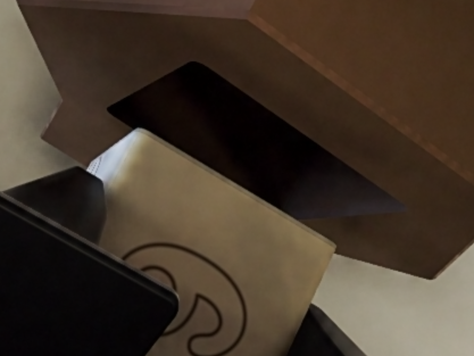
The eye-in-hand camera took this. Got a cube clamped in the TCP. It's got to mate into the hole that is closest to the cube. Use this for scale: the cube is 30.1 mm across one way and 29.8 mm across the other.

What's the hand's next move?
Twist the cube 6° clockwise, as seen from its rear end. Shift the cube 2 mm right and 8 mm towards the camera. Then push it straight in.
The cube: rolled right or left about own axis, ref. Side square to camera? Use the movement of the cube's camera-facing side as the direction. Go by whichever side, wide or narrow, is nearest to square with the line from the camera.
Right
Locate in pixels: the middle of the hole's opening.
x=243, y=155
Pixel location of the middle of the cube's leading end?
x=203, y=199
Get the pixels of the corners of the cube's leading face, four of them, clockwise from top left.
x=89, y=162, x=140, y=124, x=342, y=245, x=249, y=254
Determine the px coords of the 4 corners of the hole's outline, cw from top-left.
x=103, y=109, x=195, y=58, x=413, y=210, x=276, y=221
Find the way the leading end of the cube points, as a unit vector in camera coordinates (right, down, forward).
[0.45, -0.87, 0.20]
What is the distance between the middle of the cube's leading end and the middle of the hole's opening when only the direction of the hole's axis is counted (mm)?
6
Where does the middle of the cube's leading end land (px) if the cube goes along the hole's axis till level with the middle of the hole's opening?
x=221, y=165
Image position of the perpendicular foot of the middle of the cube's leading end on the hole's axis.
x=224, y=192
